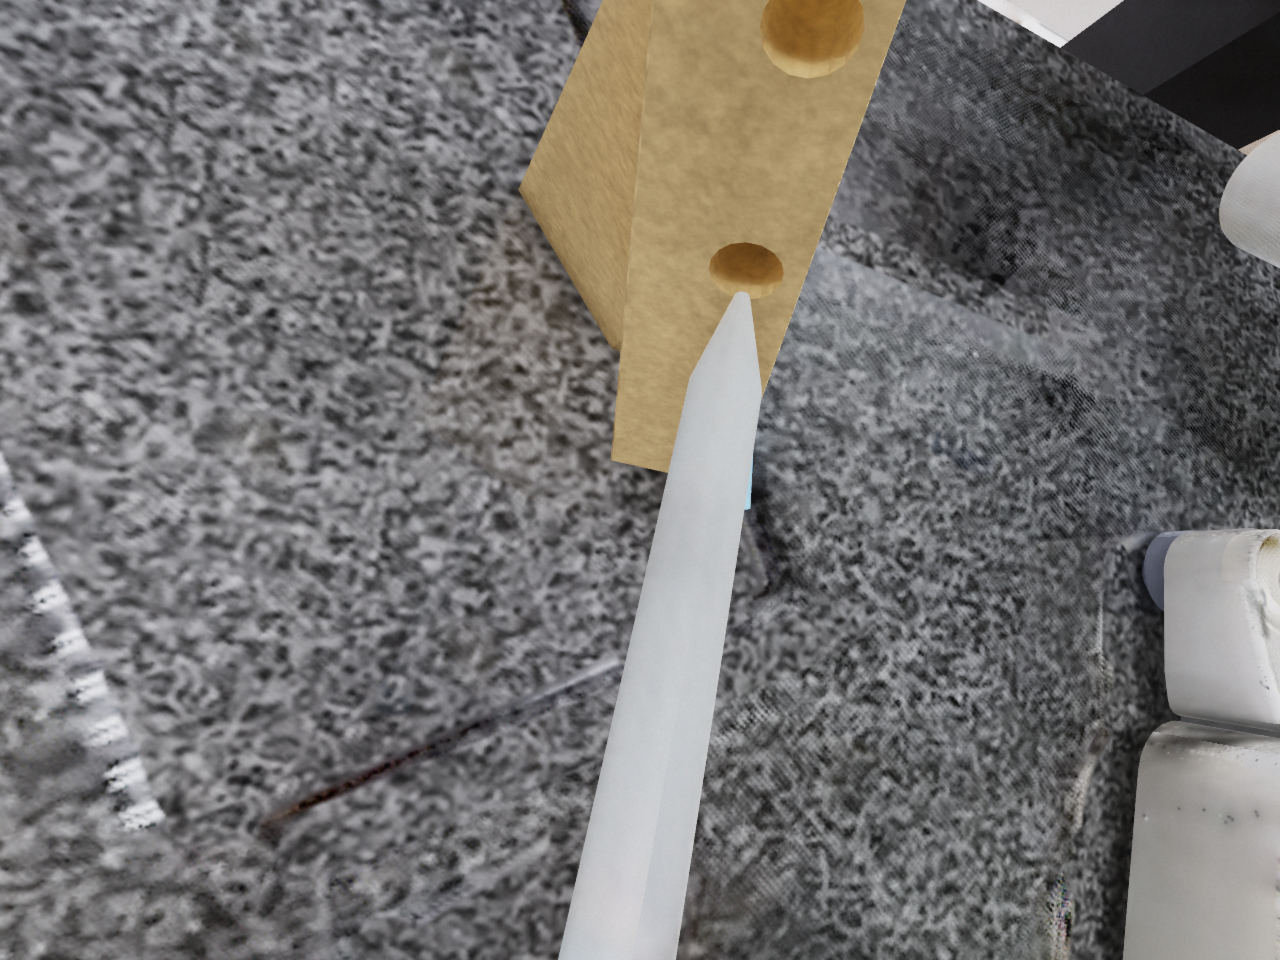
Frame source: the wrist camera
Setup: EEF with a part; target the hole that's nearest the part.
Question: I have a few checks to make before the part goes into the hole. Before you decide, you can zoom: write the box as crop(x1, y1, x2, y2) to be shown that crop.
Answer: crop(540, 130, 930, 520)
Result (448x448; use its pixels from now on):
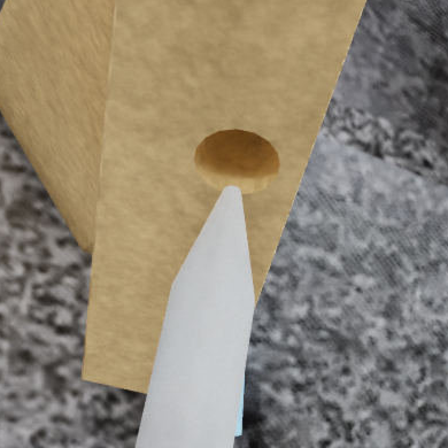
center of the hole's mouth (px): [236, 163]
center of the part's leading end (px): [232, 192]
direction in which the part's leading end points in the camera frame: [0.20, -0.85, 0.48]

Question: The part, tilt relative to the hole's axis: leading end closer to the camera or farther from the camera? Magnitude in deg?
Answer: closer, 1°
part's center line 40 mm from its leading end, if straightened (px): [192, 393]
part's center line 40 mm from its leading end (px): [193, 396]
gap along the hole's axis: 9.0 mm

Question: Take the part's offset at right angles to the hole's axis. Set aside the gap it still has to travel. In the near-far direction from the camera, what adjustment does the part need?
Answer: Move it farther from the camera.

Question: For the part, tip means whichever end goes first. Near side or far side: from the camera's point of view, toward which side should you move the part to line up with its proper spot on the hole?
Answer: Far side
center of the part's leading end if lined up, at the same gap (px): [229, 200]
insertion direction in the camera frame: [0.21, -0.84, 0.50]
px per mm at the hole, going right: 5.8
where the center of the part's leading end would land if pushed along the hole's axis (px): [239, 153]
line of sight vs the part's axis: 47°
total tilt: 1°
